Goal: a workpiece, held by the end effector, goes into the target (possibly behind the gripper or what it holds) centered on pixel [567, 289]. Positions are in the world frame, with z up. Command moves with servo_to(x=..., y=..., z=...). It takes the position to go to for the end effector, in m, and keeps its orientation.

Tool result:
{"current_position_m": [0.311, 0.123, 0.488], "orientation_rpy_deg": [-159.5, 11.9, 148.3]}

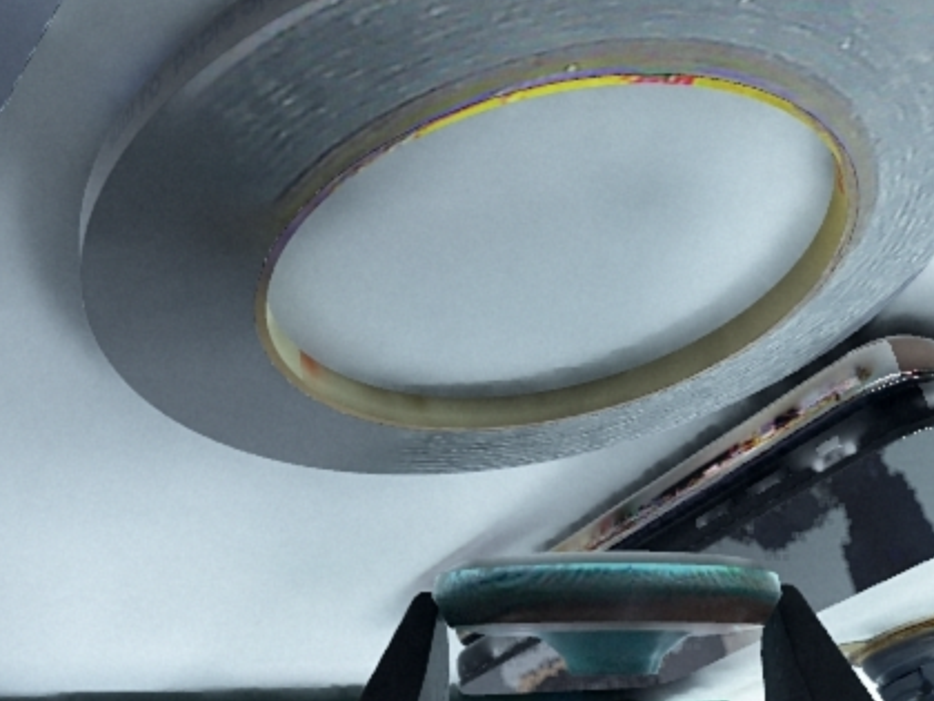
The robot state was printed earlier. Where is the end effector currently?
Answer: [0.311, 0.123, 0.488]

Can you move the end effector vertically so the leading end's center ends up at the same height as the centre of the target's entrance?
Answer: servo_to(x=0.311, y=0.123, z=0.453)

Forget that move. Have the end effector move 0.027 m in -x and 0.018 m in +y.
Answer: servo_to(x=0.284, y=0.141, z=0.488)
